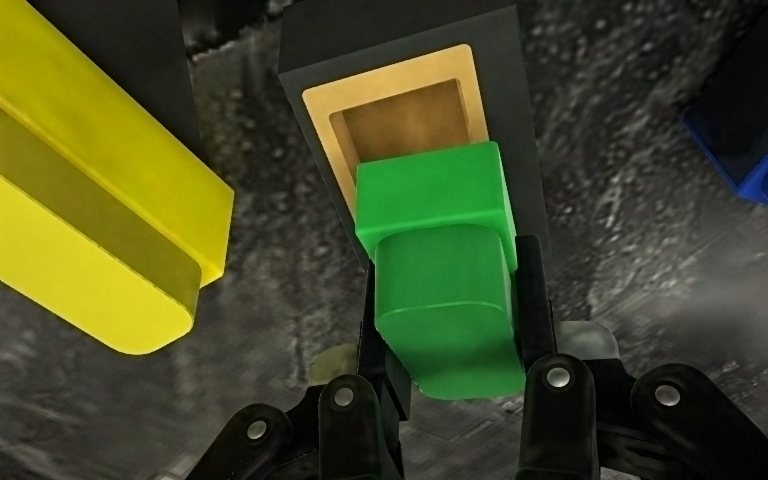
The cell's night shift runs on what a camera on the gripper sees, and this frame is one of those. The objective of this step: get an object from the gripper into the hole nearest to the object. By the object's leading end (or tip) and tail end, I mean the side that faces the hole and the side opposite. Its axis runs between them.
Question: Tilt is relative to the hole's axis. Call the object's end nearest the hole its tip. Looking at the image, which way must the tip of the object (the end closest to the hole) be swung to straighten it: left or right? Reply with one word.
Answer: left

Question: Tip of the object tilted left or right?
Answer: Right

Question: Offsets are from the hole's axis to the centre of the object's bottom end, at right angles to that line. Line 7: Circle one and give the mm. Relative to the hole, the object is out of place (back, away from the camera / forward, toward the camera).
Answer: Back, away from the camera, 2.5 mm

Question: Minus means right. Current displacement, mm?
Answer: -5.6 mm

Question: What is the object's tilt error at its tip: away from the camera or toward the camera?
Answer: The tip is off by 15° toward the camera.

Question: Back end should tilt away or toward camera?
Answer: toward

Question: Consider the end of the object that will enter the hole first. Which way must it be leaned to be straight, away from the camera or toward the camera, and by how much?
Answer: Away from the camera, 15°
